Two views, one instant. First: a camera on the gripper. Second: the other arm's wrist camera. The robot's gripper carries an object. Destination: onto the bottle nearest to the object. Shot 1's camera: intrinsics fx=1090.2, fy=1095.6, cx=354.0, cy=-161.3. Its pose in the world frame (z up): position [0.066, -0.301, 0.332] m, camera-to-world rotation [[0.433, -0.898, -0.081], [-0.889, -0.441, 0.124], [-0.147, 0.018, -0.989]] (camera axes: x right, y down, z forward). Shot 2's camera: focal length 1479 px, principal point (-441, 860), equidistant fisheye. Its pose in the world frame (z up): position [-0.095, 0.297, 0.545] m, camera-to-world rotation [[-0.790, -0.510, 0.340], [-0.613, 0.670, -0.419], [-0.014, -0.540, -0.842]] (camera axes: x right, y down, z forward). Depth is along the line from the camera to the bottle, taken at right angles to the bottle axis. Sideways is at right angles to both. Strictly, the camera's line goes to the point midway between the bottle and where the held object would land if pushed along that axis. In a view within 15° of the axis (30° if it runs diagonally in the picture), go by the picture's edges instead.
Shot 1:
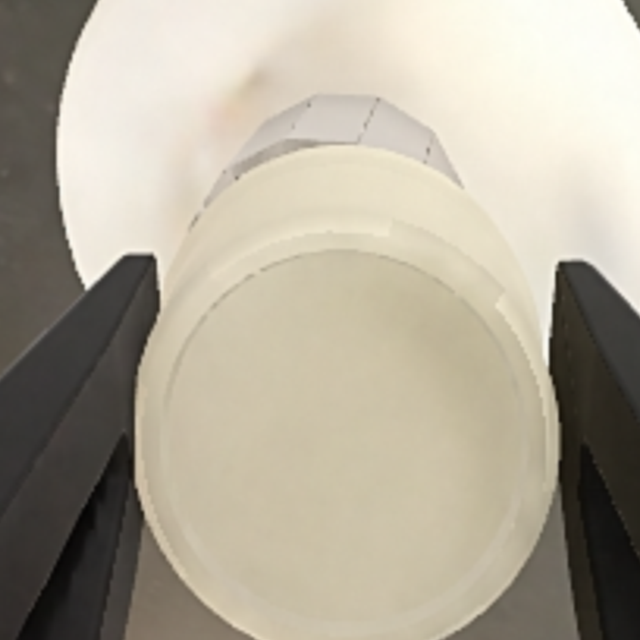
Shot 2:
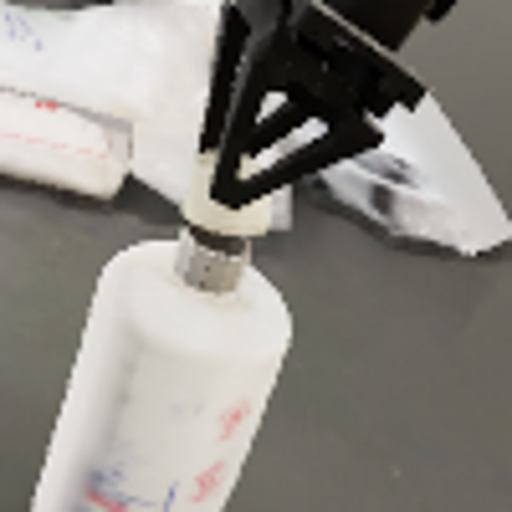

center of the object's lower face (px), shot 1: (348, 333)
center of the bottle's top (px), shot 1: (318, 276)
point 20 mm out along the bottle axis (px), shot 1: (281, 361)
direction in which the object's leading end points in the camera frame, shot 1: [0.01, 0.09, 1.00]
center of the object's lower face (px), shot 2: (225, 218)
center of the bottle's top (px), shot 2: (217, 237)
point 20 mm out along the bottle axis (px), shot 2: (228, 201)
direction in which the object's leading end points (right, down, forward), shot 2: [0.10, 0.66, 0.75]
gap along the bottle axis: 0.0083 m
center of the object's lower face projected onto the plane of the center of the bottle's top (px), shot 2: (220, 233)
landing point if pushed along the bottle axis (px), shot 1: (359, 299)

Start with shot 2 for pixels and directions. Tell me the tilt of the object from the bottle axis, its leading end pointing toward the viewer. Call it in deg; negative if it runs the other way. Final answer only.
6

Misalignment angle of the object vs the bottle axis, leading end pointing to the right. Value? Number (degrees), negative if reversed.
8

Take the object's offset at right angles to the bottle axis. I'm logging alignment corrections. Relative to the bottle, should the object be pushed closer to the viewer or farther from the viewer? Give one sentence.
It should be pushed closer to the viewer.

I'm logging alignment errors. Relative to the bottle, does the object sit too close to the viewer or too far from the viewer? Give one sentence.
It sits too far from the viewer.
